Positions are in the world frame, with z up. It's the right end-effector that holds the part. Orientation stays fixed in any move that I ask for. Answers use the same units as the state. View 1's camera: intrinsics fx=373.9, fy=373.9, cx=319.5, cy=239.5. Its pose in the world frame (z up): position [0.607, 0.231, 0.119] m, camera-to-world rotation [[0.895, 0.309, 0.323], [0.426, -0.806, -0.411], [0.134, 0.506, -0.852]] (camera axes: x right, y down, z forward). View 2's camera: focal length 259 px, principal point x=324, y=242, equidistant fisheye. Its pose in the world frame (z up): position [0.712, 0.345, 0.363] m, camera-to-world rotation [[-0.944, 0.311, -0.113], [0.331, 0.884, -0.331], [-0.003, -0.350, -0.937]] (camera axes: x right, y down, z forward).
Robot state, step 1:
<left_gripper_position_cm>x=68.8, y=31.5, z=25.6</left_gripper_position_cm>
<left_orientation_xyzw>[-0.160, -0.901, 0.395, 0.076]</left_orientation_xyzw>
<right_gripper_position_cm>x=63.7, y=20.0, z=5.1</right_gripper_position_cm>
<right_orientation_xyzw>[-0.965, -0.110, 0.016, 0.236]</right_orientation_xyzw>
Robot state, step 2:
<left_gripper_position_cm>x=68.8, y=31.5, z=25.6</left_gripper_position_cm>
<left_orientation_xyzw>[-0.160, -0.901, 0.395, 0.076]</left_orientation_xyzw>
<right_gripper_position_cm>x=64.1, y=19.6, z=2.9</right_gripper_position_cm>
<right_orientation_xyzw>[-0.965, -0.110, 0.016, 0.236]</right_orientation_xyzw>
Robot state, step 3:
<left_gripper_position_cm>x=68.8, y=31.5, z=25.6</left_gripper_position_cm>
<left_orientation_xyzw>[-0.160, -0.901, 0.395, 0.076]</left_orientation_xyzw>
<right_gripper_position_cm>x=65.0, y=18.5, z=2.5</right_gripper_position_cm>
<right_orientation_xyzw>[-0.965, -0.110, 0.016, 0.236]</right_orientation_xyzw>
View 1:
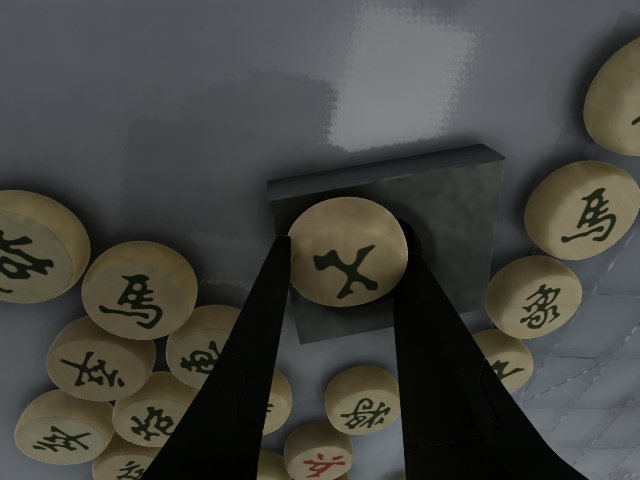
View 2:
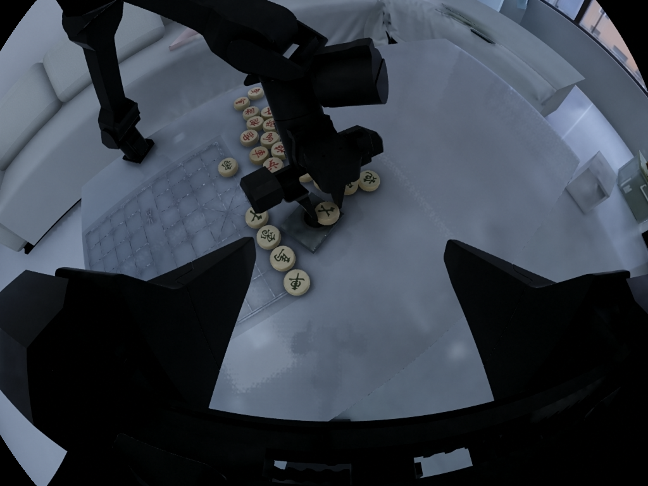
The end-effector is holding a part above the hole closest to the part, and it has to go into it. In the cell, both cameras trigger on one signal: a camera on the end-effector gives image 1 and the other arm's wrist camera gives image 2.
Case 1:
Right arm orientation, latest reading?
[-0.965, -0.110, 0.016, 0.236]
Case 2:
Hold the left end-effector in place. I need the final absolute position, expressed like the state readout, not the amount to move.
x=68.8, y=31.5, z=25.6
